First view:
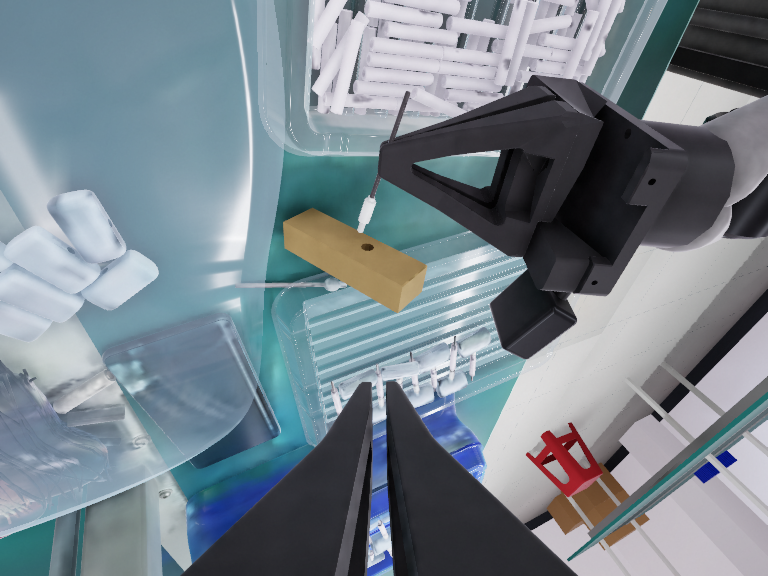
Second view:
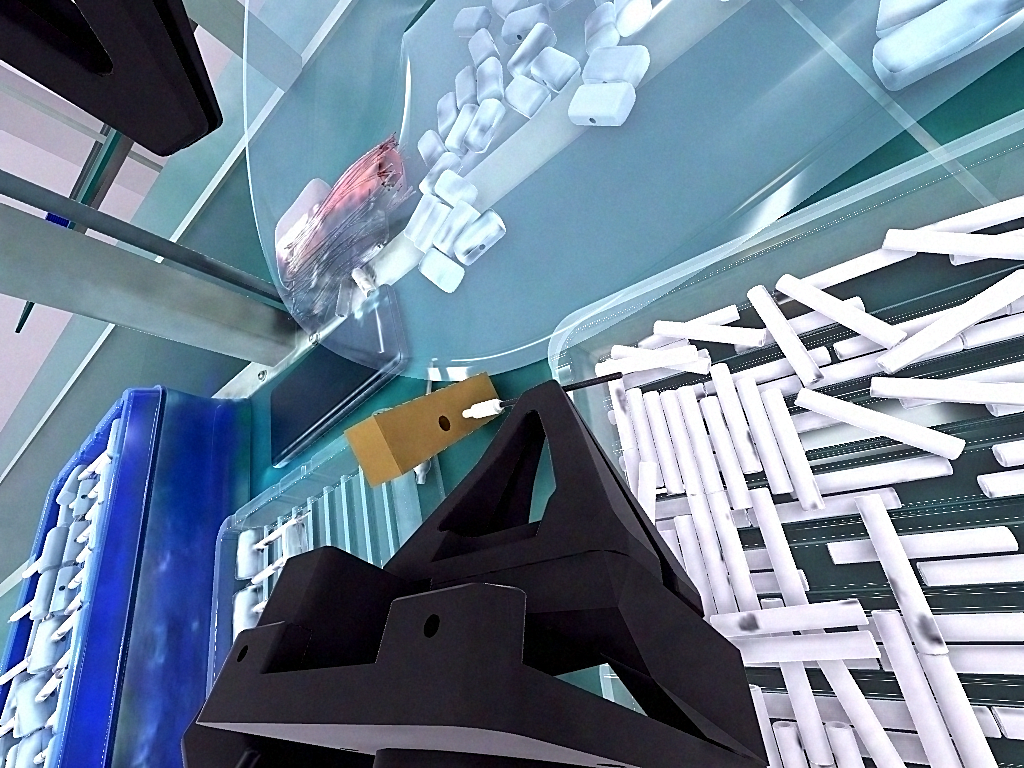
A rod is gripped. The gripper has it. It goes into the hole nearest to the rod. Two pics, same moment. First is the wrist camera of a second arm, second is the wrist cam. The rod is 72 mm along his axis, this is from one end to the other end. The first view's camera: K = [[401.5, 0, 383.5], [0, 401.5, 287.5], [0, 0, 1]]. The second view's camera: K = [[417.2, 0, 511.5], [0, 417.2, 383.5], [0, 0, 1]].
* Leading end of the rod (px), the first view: (359, 231)
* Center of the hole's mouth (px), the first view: (367, 247)
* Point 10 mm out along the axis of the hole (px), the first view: (369, 231)
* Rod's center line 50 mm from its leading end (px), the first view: (391, 140)
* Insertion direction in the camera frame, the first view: [-0.11, 0.76, 0.64]
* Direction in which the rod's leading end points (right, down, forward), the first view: [-0.32, 0.72, 0.61]
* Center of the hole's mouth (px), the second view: (444, 423)
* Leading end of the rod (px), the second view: (464, 414)
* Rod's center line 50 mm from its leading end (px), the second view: (564, 389)
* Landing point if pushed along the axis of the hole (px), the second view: (452, 419)
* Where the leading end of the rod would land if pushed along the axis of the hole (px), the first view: (359, 242)
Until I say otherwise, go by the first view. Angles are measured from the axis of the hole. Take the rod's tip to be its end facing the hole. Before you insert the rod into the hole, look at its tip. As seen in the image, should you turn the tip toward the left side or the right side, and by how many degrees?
The right side, 12 degrees
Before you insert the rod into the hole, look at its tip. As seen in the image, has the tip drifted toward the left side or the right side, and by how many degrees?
The left side, 12 degrees
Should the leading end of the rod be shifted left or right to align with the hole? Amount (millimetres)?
Right, 5 mm
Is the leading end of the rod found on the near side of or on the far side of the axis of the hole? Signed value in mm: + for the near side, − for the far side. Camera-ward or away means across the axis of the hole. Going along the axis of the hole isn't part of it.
-4
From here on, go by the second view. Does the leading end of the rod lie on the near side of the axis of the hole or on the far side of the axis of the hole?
Far side
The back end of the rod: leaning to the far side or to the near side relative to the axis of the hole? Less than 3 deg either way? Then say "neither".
Near side
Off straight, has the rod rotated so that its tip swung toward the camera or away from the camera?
Away from the camera
